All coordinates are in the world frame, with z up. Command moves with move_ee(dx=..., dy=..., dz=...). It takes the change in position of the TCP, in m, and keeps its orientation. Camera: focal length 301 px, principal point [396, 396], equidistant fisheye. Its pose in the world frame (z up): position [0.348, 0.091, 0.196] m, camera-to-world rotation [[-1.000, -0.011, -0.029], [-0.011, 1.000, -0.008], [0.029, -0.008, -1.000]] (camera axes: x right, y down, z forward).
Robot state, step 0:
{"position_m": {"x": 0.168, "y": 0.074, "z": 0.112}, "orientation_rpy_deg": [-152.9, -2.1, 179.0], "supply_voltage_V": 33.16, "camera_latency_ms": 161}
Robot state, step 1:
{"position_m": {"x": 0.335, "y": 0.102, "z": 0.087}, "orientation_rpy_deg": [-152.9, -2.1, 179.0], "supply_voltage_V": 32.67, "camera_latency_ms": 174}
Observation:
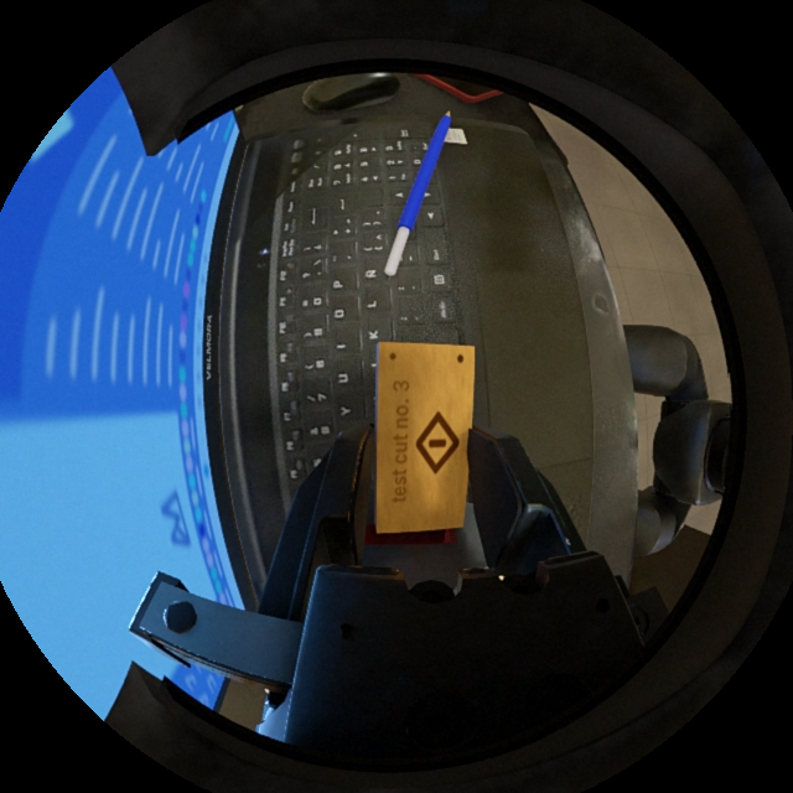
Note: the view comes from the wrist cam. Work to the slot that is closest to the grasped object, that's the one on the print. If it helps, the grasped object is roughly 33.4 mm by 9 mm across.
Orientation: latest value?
[-152.9, -2.1, 179.0]

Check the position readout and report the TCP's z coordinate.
0.087

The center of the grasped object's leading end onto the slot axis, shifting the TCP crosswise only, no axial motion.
move_ee(dx=0.005, dy=0.000, dz=-0.001)
